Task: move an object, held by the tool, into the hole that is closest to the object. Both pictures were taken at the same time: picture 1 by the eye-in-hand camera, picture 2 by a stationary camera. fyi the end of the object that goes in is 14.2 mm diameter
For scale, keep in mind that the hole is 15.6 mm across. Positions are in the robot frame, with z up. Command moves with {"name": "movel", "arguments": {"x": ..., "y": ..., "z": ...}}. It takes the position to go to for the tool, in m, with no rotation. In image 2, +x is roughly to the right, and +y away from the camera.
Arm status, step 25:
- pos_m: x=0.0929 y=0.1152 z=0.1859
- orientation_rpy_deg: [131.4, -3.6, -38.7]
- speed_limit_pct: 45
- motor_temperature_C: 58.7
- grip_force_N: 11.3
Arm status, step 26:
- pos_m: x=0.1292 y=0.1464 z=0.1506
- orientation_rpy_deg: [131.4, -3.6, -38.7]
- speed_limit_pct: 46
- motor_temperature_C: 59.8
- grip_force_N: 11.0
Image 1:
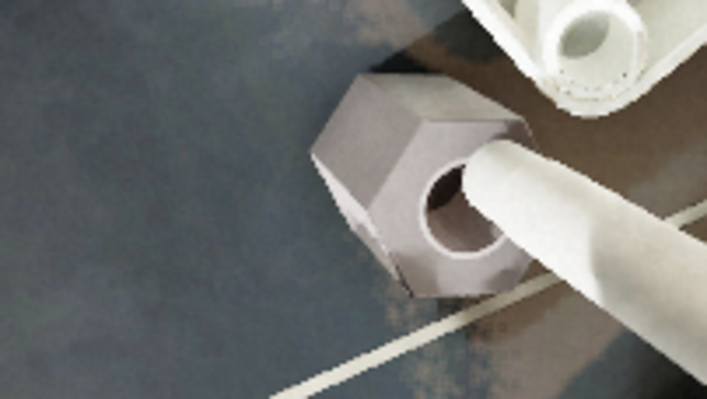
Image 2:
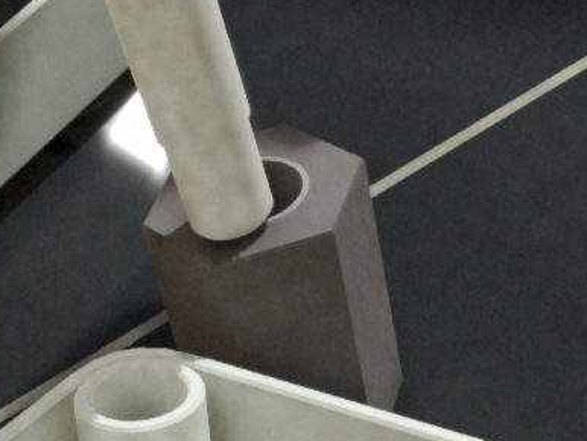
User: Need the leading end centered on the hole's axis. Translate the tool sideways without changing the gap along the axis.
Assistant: {"name": "movel", "arguments": {"x": 0.1323, "y": 0.1528, "z": 0.1506}}

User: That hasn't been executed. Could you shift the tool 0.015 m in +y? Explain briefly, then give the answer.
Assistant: Now at x=0.1292 y=0.1464 z=0.1506
Move by x=0.0000 y=0.0150 z=0.0000
x: 0.1292 + 0.0000 = 0.1292
y: 0.1464 + 0.0150 = 0.1614
z: 0.1506 + 0.0000 = 0.1506
=> {"name": "movel", "arguments": {"x": 0.1292, "y": 0.1614, "z": 0.1506}}

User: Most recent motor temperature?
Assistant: 59.8 C
